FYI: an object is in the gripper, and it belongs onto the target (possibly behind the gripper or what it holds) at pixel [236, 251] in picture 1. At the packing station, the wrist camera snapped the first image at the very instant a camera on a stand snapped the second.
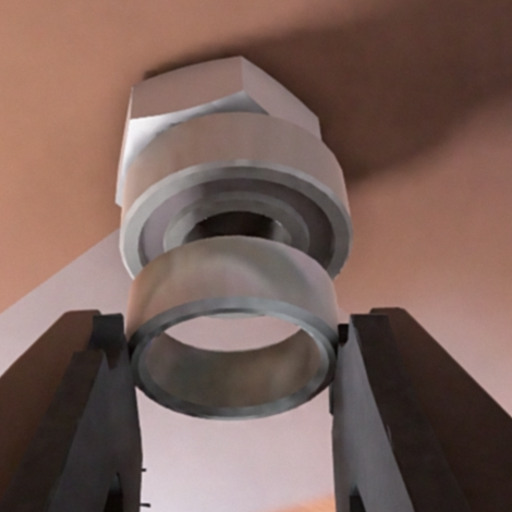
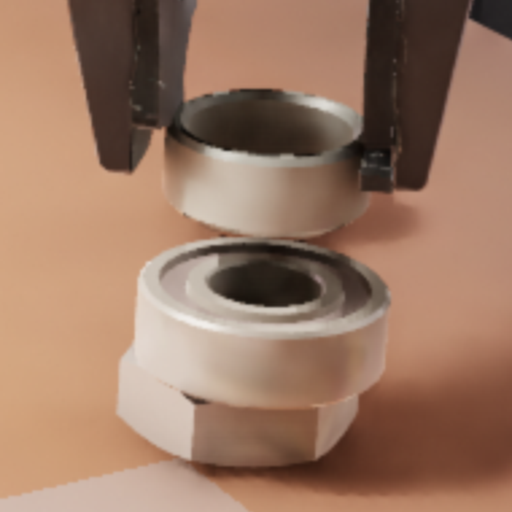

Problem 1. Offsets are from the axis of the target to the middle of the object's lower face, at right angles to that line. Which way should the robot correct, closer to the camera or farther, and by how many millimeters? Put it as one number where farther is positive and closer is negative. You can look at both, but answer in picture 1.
+1.4 mm
